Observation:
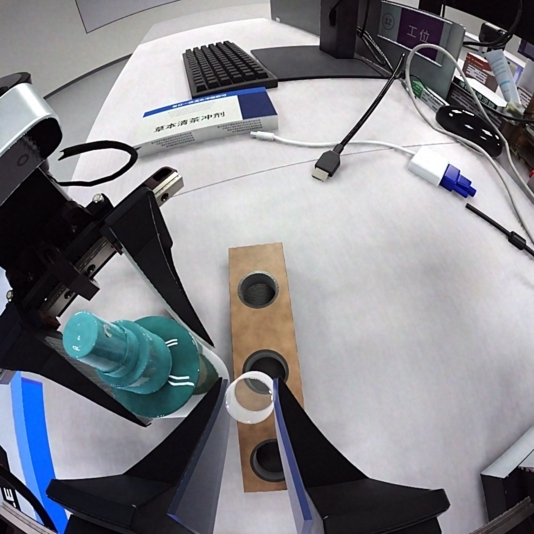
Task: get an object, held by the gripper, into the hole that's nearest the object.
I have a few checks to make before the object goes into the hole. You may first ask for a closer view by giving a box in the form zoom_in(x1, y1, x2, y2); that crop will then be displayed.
zoom_in(200, 350, 330, 480)
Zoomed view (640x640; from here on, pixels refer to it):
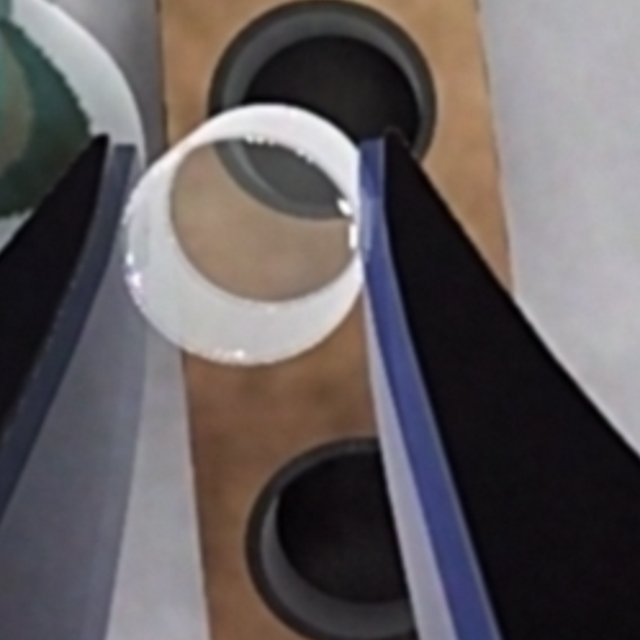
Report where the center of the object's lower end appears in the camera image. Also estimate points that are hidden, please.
(268, 208)
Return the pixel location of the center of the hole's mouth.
(321, 107)
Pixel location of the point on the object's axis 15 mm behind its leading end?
(253, 231)
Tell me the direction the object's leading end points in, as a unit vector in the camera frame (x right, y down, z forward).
[0.04, 0.33, 0.94]
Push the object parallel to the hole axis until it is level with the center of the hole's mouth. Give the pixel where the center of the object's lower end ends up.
(283, 213)
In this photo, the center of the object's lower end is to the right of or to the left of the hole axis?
left
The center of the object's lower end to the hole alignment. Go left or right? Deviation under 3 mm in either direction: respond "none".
right
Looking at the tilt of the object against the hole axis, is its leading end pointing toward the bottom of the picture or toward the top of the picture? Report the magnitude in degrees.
up, 10°
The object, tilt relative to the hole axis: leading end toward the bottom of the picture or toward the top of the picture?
up
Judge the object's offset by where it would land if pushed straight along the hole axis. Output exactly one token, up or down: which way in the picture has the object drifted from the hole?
down
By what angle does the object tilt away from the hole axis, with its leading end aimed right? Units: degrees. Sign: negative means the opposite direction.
-1
